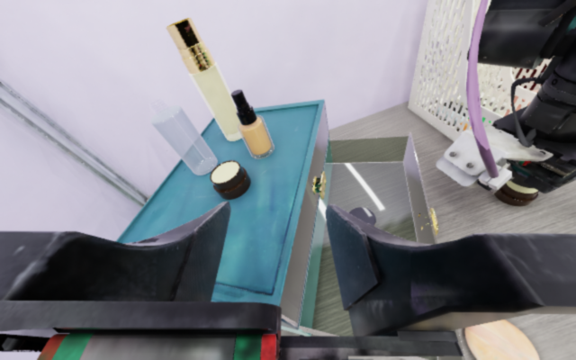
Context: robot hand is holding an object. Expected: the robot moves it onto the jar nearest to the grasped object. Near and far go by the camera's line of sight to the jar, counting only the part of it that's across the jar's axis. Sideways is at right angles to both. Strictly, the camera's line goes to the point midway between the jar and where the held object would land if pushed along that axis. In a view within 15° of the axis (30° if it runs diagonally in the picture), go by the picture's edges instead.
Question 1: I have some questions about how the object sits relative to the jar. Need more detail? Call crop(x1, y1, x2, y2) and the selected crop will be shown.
crop(466, 140, 576, 250)
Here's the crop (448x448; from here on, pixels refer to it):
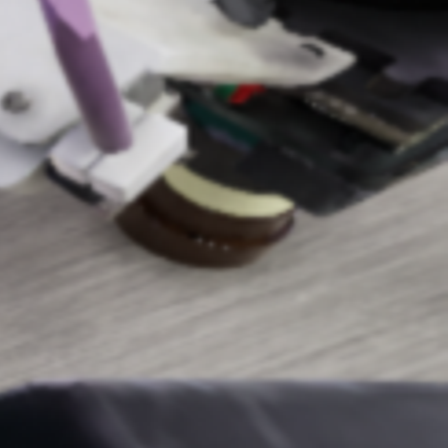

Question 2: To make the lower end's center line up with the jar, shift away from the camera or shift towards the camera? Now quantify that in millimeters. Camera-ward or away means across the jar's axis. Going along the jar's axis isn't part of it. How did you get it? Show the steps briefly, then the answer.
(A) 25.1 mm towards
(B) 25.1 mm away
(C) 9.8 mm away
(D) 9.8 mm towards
Lower end at [238, 147], jar at [228, 176]
Gap along the axis ≈ 22.1 mm
Pushed straight on, it lands at [204, 187]
Its miss has a component of 20.2 px towards the camera
Scale that way ≈ 2.07 px/mm
Offset = 20.2 / 2.07 = 9.8 mm
Final answer: C

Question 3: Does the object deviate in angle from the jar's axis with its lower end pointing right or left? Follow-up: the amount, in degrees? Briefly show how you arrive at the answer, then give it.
Lower end at [238, 147]
10 mm back along its center line: [258, 128]
If it were straight, that would be at [255, 128]
The difference has a component of 1.9 px right
At about 4.15 px/mm, that's 1.9 / 4.15 = 0.5 mm
Its rear end leans asin(0.5 / 10) = 3° that way, so its lower end points left
Final answer: Left, 3°

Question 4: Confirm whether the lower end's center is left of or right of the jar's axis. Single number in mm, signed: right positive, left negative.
-3.1

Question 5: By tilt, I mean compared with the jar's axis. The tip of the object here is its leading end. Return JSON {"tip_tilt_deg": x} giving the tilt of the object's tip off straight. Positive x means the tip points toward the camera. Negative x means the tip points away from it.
{"tip_tilt_deg": 4}

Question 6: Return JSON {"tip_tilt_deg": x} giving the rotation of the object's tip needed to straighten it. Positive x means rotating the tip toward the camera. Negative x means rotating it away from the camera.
{"tip_tilt_deg": -4}

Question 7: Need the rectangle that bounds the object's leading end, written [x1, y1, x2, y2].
[154, 103, 330, 197]

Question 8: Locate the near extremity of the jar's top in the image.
[200, 207]

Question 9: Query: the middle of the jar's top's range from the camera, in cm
46.9 cm

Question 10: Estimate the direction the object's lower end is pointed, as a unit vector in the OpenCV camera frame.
[0.17, 0.67, 0.73]
